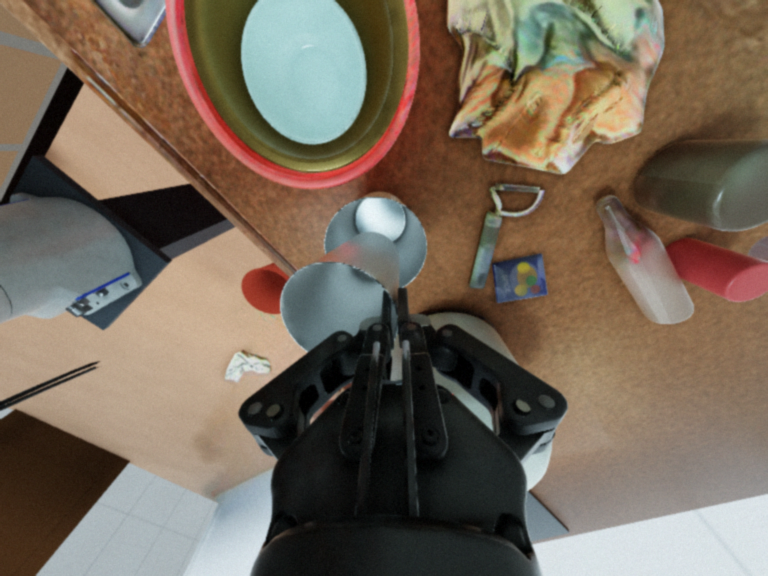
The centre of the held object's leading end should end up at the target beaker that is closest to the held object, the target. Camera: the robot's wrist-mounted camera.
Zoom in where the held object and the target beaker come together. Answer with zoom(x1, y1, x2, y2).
zoom(240, 120, 470, 350)
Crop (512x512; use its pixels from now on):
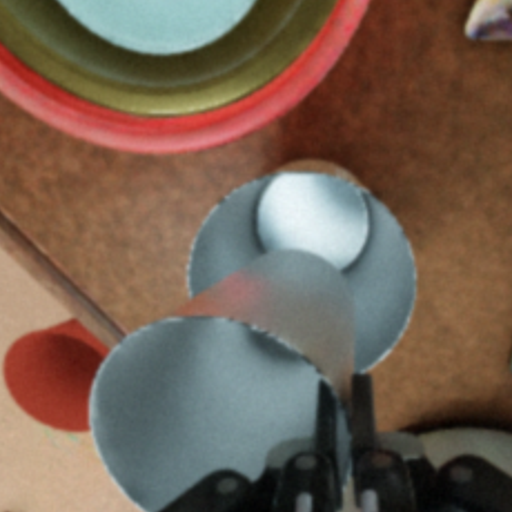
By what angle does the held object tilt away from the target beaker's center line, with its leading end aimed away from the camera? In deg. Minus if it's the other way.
1
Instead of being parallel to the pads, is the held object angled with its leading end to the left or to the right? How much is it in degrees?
6° right
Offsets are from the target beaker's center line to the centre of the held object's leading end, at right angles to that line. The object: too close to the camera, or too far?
Too far
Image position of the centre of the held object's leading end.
(295,307)
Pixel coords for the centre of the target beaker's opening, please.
(301,290)
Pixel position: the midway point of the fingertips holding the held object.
(347,400)
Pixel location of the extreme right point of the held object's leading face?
(352,319)
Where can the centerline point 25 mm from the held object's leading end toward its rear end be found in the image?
(284,326)
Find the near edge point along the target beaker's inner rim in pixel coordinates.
(320,174)
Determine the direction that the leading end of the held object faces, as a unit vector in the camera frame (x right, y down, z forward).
[0.15, -0.44, 0.89]
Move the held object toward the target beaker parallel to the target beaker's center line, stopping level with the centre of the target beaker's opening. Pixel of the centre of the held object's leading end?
(296,299)
